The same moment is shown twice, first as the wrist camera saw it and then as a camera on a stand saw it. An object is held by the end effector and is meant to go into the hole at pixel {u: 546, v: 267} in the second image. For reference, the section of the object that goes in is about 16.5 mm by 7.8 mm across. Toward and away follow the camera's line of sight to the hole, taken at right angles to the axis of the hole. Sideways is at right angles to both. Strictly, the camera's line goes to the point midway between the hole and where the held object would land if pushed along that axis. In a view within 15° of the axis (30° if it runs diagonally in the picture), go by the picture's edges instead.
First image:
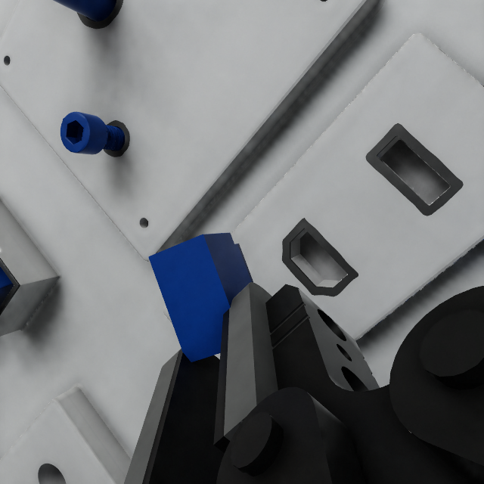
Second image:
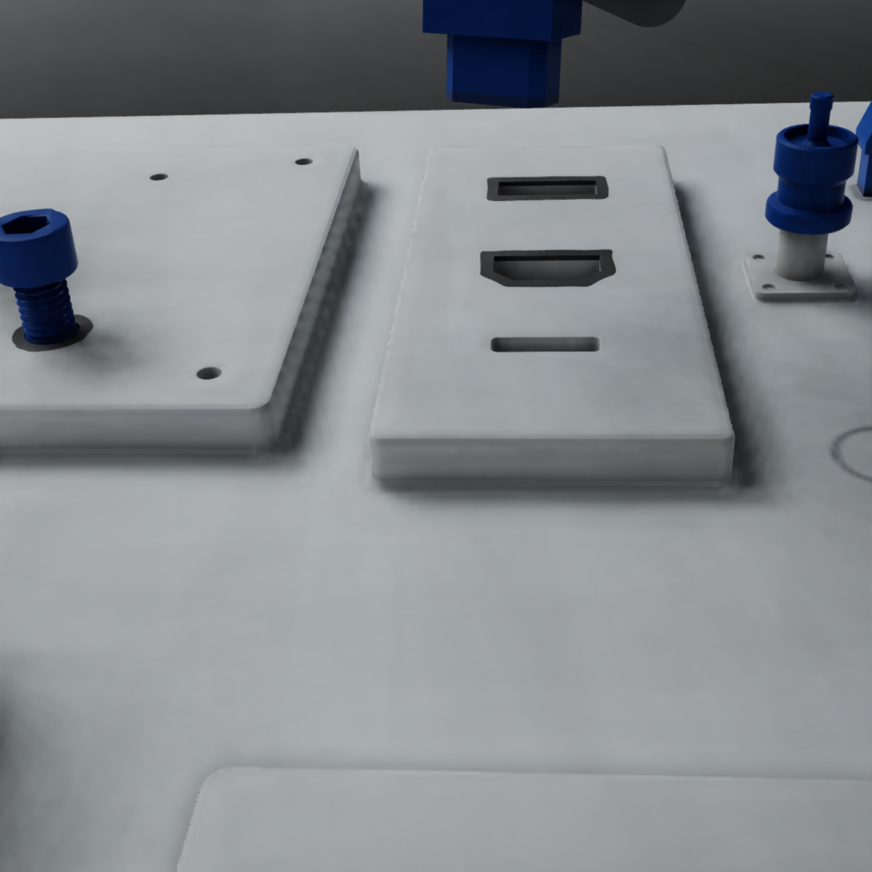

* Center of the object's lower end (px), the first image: x=236, y=281
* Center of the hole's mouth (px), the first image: x=313, y=261
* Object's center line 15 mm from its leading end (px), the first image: x=215, y=290
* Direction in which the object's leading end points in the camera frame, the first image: [0.28, -0.04, 0.96]
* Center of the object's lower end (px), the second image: x=499, y=101
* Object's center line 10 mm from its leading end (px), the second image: x=501, y=33
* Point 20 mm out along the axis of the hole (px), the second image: x=546, y=155
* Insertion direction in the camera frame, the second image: [0.04, 0.85, 0.53]
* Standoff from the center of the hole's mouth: 31.5 mm
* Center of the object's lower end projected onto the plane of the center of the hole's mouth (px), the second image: x=502, y=287
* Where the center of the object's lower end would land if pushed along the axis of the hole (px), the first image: x=280, y=260
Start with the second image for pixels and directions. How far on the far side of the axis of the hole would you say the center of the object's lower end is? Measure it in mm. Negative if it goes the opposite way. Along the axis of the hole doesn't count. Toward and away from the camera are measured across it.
-7.4
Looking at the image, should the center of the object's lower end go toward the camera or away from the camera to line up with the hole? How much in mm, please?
7.4 mm away
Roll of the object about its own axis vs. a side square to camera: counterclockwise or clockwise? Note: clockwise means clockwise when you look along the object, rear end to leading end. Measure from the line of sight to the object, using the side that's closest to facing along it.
Clockwise
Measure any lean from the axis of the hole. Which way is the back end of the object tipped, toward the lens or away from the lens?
Away from the lens
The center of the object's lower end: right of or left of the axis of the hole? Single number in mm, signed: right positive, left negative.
-7.4
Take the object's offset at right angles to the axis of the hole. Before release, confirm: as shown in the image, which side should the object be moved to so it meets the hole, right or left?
Right
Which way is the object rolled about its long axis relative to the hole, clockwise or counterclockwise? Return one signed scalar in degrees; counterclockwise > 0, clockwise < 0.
-22
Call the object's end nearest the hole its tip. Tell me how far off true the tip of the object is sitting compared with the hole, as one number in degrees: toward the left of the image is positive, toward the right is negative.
3°
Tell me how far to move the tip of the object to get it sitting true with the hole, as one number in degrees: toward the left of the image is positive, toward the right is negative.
-3°
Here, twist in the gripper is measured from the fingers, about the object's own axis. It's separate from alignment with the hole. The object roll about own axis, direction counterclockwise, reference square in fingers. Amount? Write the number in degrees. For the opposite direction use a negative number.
-23
